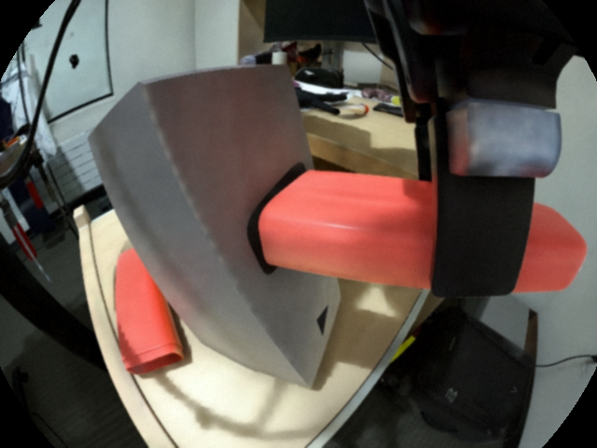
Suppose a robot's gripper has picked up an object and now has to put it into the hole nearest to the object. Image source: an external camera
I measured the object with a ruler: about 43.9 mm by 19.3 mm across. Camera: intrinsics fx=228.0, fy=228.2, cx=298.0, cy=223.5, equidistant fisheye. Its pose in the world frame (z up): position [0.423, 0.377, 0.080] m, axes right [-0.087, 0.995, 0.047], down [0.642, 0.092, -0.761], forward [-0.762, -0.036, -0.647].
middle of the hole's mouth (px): (287, 210)
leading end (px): (293, 209)
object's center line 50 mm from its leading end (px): (444, 227)
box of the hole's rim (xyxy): [248, 162, 311, 274]
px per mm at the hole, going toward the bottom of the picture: 2.9
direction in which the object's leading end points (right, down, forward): [-0.93, -0.12, 0.36]
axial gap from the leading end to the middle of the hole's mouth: 2 mm
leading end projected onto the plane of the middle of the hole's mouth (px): (287, 209)

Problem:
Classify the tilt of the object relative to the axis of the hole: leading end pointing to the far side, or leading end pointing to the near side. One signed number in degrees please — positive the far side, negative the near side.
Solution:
-3

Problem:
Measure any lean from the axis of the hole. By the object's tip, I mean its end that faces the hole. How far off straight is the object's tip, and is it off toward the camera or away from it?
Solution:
3°, toward the camera

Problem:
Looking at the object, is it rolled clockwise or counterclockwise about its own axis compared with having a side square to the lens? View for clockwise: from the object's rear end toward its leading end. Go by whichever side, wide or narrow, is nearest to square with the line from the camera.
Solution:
counterclockwise

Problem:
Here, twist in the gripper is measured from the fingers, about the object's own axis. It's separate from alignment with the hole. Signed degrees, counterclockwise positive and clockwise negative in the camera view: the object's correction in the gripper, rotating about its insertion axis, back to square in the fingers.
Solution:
-7°

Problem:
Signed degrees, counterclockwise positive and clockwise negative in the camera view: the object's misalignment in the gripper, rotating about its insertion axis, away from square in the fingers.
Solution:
7°

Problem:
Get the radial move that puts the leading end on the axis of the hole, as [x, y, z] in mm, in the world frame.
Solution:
[0.1, 0.1, -0.2]

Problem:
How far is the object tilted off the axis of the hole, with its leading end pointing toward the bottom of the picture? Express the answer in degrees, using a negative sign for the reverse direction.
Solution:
-6

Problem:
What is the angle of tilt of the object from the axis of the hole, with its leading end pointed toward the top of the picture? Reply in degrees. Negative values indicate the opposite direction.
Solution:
6

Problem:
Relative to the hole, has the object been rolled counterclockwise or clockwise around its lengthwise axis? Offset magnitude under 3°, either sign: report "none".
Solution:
clockwise

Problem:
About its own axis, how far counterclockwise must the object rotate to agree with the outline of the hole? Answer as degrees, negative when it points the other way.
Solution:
8

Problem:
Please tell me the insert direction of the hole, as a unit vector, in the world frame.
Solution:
[-0.24, -0.92, -0.30]

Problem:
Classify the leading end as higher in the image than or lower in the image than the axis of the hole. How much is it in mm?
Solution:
0 mm

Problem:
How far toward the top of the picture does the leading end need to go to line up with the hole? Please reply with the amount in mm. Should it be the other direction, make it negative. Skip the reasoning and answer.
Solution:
0

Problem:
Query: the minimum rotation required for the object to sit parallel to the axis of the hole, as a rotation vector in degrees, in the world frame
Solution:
[7, -2, 1]
